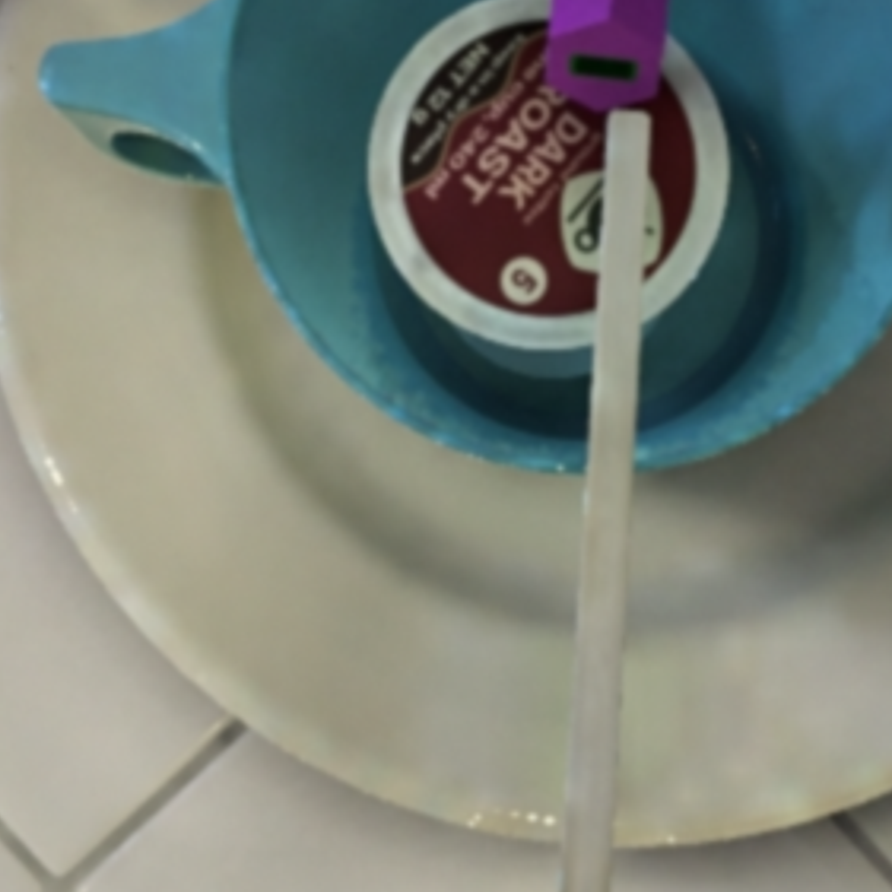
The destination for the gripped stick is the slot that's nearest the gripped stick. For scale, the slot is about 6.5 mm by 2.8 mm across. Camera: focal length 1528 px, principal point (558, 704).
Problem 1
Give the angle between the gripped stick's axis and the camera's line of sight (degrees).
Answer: 50°
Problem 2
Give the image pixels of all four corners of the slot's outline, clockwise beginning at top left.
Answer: (576, 55), (633, 61), (630, 79), (574, 73)
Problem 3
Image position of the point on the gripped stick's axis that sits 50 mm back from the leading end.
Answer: (603, 507)
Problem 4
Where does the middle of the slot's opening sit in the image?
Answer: (603, 67)
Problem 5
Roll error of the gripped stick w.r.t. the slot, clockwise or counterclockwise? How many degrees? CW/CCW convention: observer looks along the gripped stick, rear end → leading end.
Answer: 0°
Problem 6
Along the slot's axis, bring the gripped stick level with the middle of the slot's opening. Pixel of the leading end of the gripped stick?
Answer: (632, 79)
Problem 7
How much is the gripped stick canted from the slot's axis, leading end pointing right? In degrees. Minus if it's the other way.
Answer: -1
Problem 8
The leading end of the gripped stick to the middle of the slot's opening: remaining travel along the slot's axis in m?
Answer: 0.0049 m
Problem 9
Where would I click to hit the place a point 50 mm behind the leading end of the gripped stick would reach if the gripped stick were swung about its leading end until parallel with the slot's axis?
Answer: (598, 504)
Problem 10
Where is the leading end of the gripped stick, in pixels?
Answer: (629, 114)
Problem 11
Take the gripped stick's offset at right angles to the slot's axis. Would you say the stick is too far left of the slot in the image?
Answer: No
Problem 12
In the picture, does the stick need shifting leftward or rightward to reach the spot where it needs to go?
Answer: It needs shifting leftward.
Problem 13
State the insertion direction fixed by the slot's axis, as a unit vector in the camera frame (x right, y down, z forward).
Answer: [0.08, -0.94, 0.33]
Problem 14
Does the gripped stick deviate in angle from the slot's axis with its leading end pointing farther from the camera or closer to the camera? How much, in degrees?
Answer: Closer, 1°
